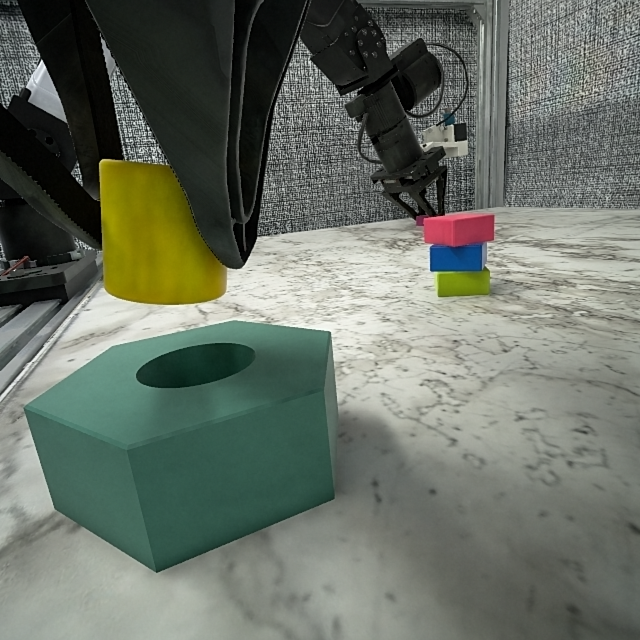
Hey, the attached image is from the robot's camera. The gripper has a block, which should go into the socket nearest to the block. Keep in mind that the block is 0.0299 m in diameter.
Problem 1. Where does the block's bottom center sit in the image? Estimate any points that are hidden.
(167, 290)

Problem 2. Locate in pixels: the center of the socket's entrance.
(197, 362)

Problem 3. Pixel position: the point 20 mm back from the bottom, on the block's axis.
(168, 212)

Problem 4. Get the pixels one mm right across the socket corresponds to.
3.9

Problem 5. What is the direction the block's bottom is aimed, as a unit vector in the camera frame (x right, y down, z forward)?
[-0.10, 0.95, 0.28]

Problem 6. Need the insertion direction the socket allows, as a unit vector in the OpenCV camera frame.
[0.09, 0.95, 0.28]

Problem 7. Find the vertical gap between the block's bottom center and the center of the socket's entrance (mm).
20

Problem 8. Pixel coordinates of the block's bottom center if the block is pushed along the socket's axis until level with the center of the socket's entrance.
(181, 362)

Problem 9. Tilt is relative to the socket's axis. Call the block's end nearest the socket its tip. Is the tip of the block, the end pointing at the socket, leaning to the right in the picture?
No

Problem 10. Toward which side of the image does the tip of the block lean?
Left

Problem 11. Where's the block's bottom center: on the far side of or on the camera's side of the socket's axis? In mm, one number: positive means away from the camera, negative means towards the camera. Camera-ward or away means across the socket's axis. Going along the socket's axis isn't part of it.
3

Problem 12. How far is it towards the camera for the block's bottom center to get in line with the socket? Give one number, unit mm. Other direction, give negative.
3
